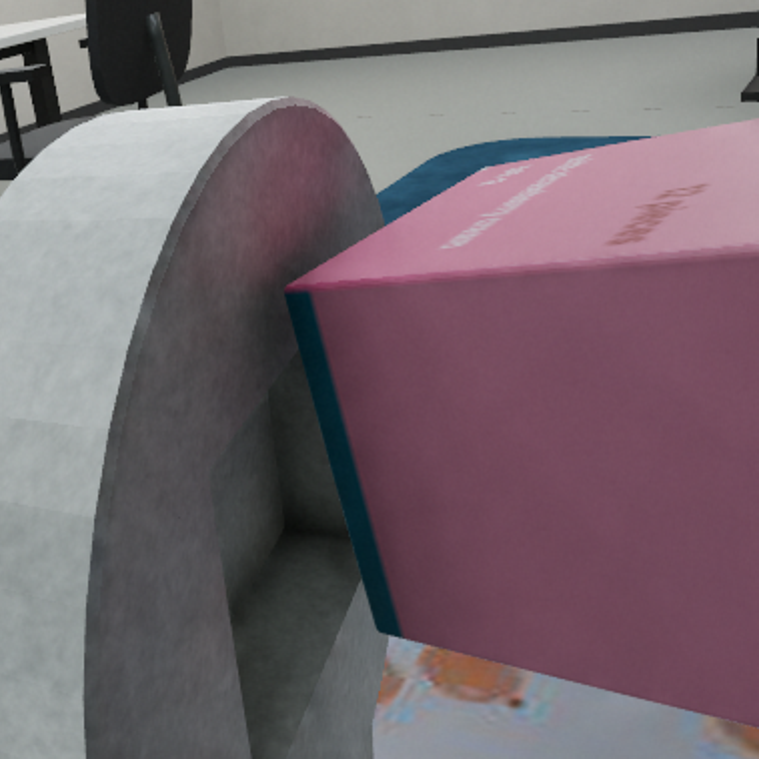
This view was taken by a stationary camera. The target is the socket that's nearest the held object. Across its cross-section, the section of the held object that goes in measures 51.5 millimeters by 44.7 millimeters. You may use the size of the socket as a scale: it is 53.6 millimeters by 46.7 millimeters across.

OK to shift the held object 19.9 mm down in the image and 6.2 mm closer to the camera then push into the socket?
No. Tilt the held object's back end 19.6° farther from the camera, pivoting on its leading end. Then make that move, and guide it straight in.

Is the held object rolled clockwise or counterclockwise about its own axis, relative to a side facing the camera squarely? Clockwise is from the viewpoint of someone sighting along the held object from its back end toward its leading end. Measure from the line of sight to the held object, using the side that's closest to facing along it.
Counterclockwise

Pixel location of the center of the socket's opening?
(312, 515)

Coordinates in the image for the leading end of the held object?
(431, 377)

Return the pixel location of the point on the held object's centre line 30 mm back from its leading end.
(683, 380)

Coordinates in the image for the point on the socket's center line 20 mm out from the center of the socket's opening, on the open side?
(472, 541)

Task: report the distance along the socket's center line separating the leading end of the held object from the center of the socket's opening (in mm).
12.8 mm

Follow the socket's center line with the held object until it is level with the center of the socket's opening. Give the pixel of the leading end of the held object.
(336, 370)
